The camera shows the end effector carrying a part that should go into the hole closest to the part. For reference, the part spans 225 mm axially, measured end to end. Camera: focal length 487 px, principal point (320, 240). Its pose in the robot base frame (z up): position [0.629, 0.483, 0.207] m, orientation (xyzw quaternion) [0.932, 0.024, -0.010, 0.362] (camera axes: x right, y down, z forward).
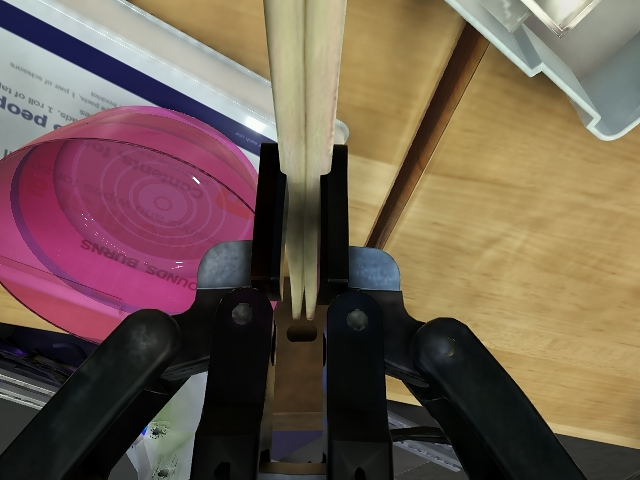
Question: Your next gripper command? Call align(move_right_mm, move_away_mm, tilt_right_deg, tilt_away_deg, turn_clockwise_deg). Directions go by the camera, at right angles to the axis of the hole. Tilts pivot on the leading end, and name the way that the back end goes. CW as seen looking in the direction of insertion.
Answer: align(-2.2, -7.5, -3, 10, 0)

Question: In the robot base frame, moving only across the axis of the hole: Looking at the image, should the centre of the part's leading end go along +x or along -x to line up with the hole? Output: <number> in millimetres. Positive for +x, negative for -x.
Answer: 0

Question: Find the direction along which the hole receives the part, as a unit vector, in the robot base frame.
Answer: [0.07, -0.97, -0.25]

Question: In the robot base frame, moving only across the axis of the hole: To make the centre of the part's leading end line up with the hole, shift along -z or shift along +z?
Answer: +z

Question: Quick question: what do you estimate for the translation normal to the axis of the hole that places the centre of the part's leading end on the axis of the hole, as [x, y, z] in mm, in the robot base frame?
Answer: [-0.3, -2.0, 7.6]

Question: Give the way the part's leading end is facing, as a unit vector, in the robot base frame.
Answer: [-0.02, -0.92, -0.39]

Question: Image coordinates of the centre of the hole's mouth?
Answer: (301, 333)

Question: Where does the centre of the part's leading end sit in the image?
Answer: (303, 317)

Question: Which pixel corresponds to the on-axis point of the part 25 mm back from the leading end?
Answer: (303, 302)

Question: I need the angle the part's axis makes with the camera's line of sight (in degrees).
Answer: 15

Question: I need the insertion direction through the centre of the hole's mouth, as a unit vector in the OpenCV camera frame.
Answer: [0.04, 0.55, 0.84]

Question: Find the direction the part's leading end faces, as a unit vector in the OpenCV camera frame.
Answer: [-0.04, 0.41, 0.91]

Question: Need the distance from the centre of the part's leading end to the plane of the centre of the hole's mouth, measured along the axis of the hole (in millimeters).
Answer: 2

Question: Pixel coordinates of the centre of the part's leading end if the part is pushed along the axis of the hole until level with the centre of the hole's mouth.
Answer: (303, 318)

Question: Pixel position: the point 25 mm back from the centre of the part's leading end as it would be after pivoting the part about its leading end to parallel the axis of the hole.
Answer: (299, 294)
